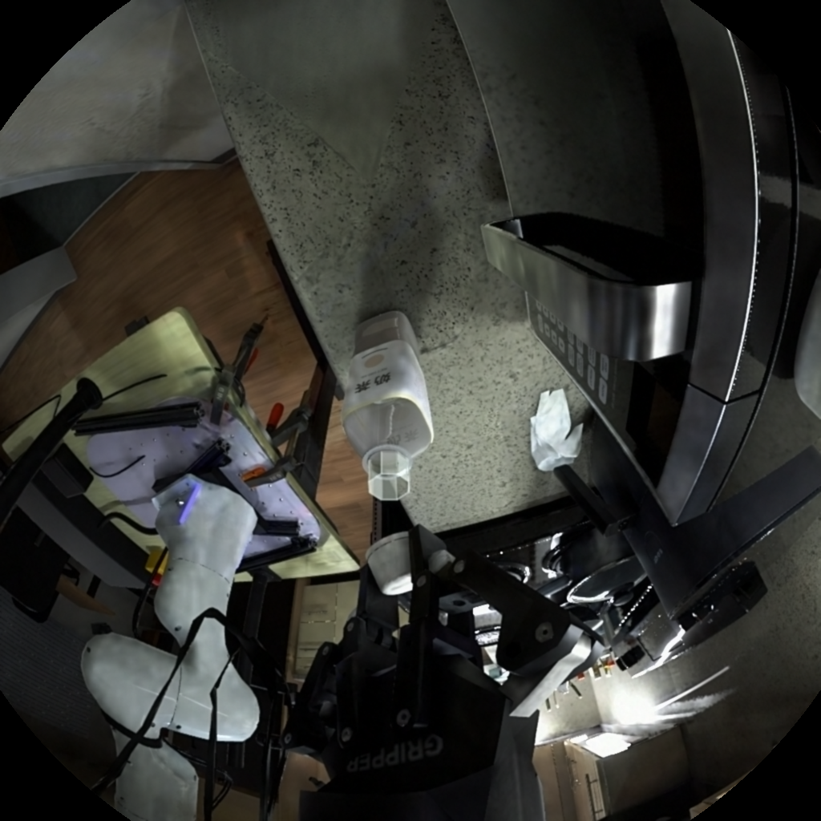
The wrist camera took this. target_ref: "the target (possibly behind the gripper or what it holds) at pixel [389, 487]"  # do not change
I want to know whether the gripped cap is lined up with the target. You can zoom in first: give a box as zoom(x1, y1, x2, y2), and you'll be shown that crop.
zoom(310, 400, 500, 590)
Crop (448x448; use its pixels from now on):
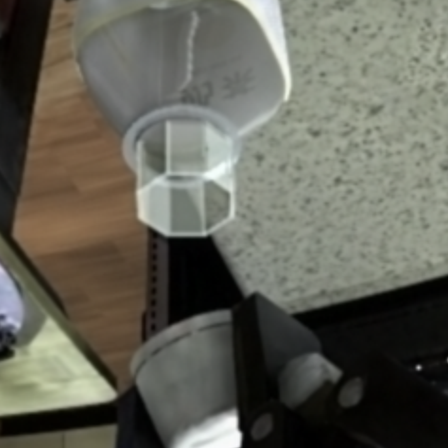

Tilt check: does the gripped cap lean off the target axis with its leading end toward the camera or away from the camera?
Toward

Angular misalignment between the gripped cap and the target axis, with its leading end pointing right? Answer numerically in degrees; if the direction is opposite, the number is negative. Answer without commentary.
-20

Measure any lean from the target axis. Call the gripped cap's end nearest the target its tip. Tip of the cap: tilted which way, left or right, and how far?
20° to the left

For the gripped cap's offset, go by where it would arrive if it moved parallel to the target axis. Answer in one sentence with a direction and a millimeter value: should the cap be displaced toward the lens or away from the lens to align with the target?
It should be displaced 6.3 mm toward the lens.

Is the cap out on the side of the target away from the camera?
Yes
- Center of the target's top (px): (186, 205)
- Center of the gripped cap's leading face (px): (194, 345)
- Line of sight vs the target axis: 49 deg
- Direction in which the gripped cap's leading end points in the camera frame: [-0.40, -0.60, 0.69]
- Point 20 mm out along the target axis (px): (187, 269)
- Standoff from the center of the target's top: 37.1 mm
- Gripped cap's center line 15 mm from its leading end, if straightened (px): (196, 403)
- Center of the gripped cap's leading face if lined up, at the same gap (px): (189, 331)
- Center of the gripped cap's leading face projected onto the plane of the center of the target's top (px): (190, 221)
